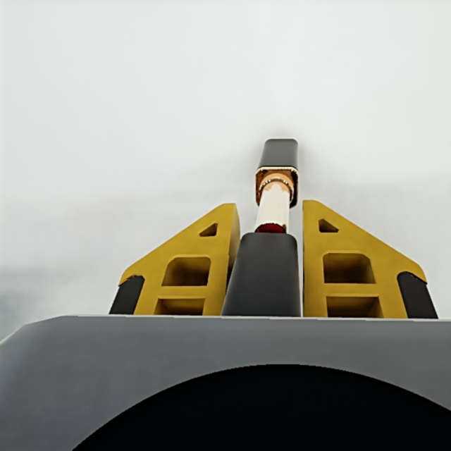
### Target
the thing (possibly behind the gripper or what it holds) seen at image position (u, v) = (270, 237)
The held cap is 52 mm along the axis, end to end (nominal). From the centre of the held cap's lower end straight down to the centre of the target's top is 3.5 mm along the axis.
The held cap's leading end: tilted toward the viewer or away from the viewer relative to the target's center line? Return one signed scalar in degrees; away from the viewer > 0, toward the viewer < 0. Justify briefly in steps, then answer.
Leading end at [268, 258]
20 mm back along its center line: [264, 297]
If it were straight, that would be at [262, 302]
The difference has a component of 5.2 px toward the viewer
At about 3.79 px/mm, that's 5.2 / 3.79 = 1.4 mm
Its back end leans asin(1.4 / 20) = 4° that way, so its leading end points away from the viewer
So: 4
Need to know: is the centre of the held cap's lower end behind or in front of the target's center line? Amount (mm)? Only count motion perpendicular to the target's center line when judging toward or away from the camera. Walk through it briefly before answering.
Leading end at [268, 258], target at [270, 237]
Gap along the axis ≈ 3.5 mm
Pushed straight on, it lands at [268, 252]
Its miss has a component of 14.9 px away from the viewer
Scale that way ≈ 3.32 px/mm
Offset = 14.9 / 3.32 = 4.5 mm
So: 4.5 mm behind
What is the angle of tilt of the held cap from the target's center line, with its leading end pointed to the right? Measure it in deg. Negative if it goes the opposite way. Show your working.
Leading end at [268, 258]
20 mm back along its center line: [264, 297]
If it were straight, that would be at [262, 302]
The difference has a component of 1.1 px to the right
At about 4.56 px/mm, that's 1.1 / 4.56 = 0.2 mm
Its back end leans asin(0.2 / 20) = 1° that way, so its leading end points to the left
So: -1
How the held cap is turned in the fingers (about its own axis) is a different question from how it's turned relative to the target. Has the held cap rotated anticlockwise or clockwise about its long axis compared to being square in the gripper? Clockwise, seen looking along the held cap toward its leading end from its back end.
Clockwise
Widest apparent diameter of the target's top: 35 px
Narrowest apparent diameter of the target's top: 31 px
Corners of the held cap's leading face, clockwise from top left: [240, 231], [297, 233], [295, 285], [240, 282]
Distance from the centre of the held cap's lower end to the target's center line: 4.5 mm
